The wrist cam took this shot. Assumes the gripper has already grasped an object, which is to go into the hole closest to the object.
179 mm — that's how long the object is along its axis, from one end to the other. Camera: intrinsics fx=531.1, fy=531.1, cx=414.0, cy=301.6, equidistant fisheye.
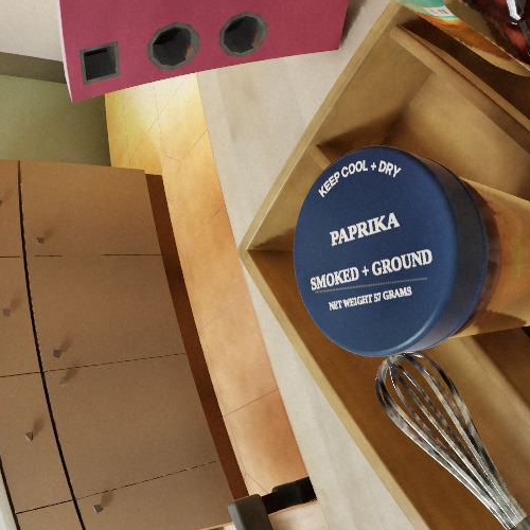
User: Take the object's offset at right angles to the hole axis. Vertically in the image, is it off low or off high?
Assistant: High
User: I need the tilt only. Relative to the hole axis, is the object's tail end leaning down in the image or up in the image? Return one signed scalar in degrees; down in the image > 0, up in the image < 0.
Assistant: -3
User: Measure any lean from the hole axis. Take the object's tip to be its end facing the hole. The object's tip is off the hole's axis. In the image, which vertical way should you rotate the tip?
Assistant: Up
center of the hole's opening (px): (173, 46)
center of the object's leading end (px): (390, 357)
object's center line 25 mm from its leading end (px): (445, 430)
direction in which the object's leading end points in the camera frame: [-0.57, -0.70, 0.42]
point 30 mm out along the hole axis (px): (191, 73)
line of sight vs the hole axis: 30 deg
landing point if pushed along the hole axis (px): (173, 42)
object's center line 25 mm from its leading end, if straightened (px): (444, 431)
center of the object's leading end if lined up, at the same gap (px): (389, 361)
